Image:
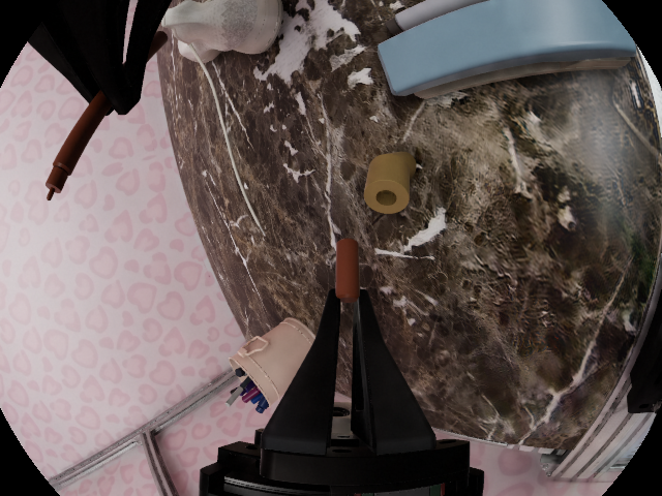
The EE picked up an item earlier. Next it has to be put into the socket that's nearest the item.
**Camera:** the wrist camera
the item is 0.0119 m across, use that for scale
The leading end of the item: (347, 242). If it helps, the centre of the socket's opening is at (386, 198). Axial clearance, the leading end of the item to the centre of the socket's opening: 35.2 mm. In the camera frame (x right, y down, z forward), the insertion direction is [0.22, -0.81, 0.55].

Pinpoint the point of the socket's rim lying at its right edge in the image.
(396, 200)

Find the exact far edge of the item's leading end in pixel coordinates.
(346, 247)

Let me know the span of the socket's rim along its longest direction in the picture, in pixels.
21 px

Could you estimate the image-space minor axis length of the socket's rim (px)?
15 px

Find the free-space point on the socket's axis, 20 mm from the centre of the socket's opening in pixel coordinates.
(383, 222)

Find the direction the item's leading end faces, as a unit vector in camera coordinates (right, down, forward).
[0.02, -0.88, 0.47]

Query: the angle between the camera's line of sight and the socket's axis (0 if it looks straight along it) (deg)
43°

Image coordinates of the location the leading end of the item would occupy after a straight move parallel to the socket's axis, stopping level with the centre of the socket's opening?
(357, 197)

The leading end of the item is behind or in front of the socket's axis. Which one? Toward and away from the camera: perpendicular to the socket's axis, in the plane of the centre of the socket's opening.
behind

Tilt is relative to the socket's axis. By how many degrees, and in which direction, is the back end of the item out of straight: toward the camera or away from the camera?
6°, away from the camera

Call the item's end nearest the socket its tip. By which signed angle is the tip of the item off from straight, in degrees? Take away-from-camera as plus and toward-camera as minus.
-6°

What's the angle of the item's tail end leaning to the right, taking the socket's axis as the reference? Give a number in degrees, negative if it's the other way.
12

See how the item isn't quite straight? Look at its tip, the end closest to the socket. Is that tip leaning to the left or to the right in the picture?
Left

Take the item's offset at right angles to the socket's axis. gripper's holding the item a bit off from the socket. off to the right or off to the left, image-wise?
to the left

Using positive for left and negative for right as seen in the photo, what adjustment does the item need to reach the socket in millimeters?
-17 mm
